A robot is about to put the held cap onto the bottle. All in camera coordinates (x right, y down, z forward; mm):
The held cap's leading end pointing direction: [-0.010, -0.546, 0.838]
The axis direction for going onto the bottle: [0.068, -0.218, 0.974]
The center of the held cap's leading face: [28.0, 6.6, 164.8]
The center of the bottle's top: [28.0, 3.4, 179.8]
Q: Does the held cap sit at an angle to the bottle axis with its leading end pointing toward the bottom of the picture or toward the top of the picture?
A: Up
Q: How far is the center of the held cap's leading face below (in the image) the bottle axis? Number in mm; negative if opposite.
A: -0.1
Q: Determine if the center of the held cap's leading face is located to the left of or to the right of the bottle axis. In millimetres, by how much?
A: Right, 1.0 mm
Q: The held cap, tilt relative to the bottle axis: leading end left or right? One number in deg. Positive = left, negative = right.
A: 4
